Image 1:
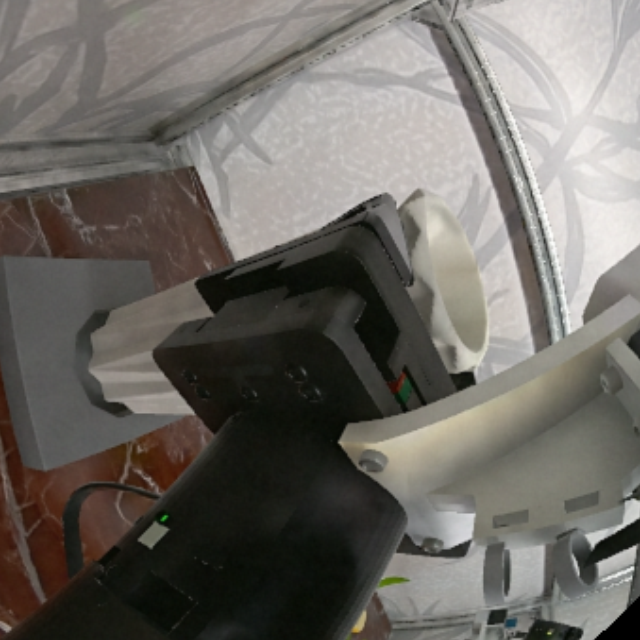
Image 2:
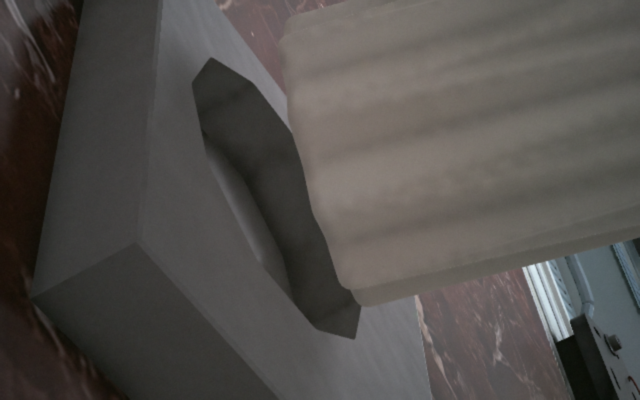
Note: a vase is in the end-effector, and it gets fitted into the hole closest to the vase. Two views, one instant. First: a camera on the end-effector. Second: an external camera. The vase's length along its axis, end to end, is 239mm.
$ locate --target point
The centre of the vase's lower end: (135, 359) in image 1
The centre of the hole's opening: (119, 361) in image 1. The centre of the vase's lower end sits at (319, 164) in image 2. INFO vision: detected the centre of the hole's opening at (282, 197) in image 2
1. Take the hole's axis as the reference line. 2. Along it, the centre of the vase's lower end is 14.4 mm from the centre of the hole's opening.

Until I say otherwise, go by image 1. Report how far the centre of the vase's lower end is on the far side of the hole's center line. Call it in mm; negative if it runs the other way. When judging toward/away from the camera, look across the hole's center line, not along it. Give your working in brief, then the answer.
Image 1: leading end at (135, 359), hole at (119, 361)
Image 2: leading end at (319, 164), hole at (282, 197)
Let g be the gap along the axis, d the offset away from image 1's camera, and s the offset downward in image 1
s ≈ 0.0 mm
In image 1 it looks 12.4 mm out along the axis: 0.67 g + 0.74 d = 12.4
In image 2 it looks 13.2 mm out along the axis: 0.95 g - 0.15 d + 0.26 s = 13.2
Solving: g = 14.5 mm, d = 3.7 mm
Answer: 3.7
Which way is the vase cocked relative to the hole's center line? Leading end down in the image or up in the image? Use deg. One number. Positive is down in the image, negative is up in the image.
0
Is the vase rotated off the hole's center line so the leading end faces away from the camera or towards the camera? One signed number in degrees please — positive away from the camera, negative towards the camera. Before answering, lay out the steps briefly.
Leading end at (135, 359)
50 mm back along its center line: (172, 353)
If it were straight, that would be at (186, 350)
The difference has a component of 12.4 px towards the camera
At about 0.95 px/mm, that's 12.4 / 0.95 = 13.1 mm
Its back end leans asin(13.1 / 50) = 15° that way, so its leading end points away from the camera
Answer: 15
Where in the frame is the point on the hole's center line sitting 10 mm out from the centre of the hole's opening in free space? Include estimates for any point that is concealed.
(128, 360)
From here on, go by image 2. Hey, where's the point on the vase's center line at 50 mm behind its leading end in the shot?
(495, 117)
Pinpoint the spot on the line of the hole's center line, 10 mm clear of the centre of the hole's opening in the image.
(312, 181)
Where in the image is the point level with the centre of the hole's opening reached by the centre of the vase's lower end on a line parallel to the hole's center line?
(275, 188)
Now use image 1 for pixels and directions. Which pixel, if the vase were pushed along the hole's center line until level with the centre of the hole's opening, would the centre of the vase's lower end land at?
(123, 361)
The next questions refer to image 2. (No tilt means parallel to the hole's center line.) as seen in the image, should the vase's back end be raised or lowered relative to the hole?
it should be raised.
